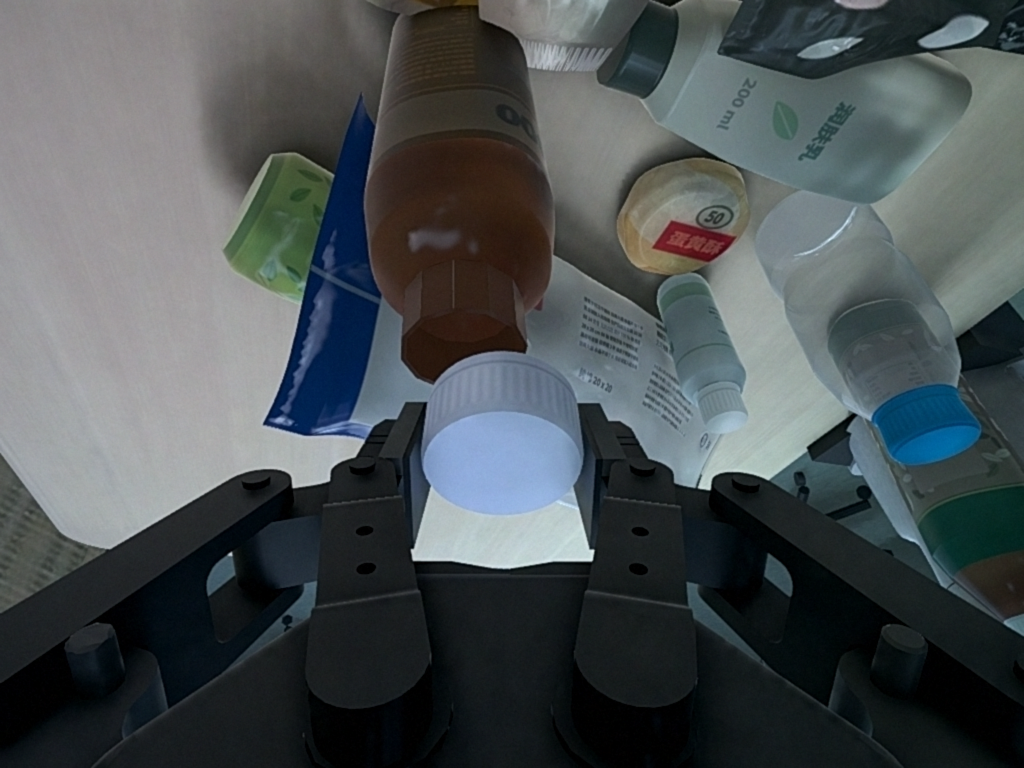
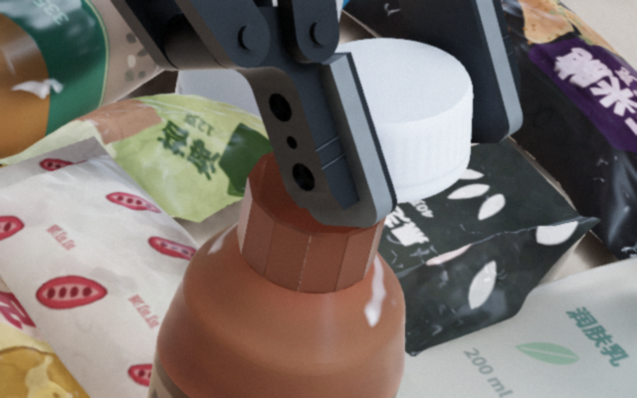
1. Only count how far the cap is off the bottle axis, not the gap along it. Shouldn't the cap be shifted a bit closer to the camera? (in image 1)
Yes
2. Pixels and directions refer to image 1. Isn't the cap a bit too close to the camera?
No
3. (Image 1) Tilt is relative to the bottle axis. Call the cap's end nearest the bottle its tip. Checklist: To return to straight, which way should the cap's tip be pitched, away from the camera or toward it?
The tip should be pitched 11° toward the camera.
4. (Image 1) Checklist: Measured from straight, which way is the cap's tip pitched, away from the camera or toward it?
The tip is pitched 11° away from the camera.
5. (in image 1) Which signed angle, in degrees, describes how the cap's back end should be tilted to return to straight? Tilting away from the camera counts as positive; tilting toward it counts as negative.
+11°
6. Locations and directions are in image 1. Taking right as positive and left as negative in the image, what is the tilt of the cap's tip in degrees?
3°
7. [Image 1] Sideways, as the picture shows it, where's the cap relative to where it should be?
Too far right
